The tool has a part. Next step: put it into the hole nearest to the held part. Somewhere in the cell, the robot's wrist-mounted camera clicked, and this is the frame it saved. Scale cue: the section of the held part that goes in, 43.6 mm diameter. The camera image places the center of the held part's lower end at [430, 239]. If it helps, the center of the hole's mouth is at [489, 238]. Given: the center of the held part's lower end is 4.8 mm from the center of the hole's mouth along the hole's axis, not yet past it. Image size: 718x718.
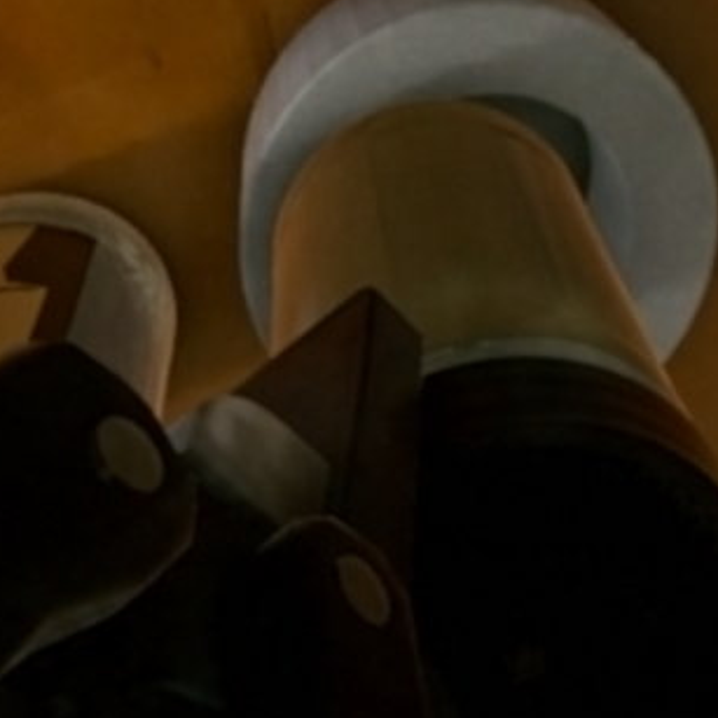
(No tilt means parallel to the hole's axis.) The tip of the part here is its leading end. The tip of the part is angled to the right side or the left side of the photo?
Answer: It is angled to the right side.
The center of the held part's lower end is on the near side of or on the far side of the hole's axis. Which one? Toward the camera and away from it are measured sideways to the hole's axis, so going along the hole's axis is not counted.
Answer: near side
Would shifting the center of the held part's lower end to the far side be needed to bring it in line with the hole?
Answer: yes
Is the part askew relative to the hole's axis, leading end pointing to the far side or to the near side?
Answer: near side
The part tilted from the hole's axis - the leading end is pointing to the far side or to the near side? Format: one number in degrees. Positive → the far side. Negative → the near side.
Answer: -2
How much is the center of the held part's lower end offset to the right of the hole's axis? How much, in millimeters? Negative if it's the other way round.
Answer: -8.0
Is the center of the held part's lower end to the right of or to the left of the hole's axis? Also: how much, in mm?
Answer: 8.0 mm left
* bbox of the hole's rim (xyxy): [337, 93, 633, 377]
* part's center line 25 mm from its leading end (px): [448, 319]
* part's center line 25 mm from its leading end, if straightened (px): [452, 310]
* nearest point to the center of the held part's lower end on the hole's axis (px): [494, 249]
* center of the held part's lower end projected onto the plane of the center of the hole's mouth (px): [427, 228]
